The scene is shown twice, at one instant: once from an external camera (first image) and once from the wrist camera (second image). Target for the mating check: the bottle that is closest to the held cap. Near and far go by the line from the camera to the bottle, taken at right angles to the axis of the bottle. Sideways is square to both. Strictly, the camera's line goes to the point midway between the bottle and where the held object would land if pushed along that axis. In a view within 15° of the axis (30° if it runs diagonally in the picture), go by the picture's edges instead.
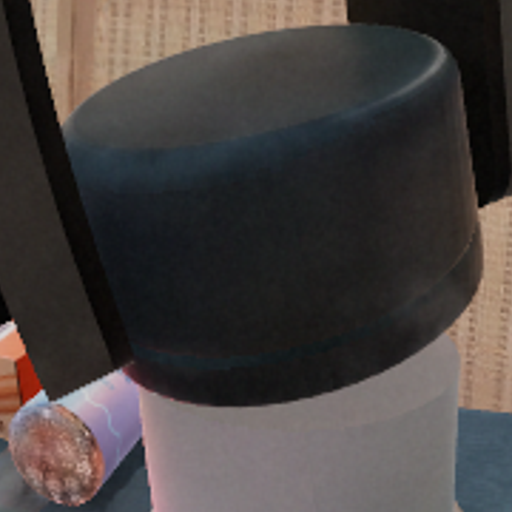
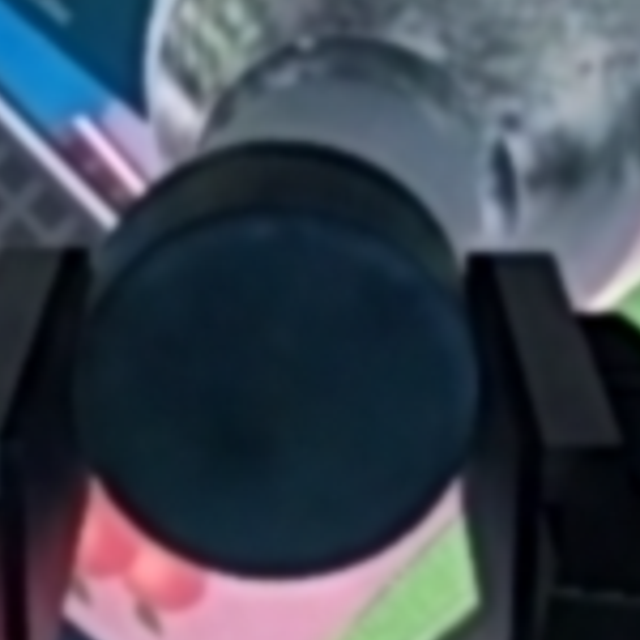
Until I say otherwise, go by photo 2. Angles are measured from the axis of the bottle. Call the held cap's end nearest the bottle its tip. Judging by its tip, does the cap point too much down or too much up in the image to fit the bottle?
down

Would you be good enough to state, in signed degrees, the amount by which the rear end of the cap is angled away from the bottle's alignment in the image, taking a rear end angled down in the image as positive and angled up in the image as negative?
-3°

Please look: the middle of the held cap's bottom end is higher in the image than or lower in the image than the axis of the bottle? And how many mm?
Lower, 1.5 mm

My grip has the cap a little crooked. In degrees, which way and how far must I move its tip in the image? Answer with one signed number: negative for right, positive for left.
-16°

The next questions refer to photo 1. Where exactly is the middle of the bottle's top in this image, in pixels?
(298, 349)

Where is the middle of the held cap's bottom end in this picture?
(292, 286)

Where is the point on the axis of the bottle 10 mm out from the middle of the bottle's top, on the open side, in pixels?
(299, 229)

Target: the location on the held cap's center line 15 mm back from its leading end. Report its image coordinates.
(255, 109)

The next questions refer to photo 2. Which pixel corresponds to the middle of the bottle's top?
(296, 280)

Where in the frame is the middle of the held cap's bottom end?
(277, 319)

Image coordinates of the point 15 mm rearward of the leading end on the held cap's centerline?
(275, 392)

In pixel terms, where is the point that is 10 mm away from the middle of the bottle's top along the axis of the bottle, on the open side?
(262, 327)

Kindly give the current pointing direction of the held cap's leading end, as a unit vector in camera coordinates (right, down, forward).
[0.00, -0.26, 0.97]

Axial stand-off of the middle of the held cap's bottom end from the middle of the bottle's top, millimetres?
4.9 mm

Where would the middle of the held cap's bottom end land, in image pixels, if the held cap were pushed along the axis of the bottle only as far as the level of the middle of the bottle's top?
(293, 296)

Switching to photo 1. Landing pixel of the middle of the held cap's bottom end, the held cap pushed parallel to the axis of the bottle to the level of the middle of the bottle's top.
(292, 341)

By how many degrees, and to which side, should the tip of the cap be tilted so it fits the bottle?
13° to the left

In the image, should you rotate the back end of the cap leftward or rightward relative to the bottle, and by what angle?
Rightward, 13°

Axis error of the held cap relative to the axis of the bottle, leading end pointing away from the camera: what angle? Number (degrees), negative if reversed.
10

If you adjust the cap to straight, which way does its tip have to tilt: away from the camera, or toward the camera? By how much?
Toward the camera, 10 degrees
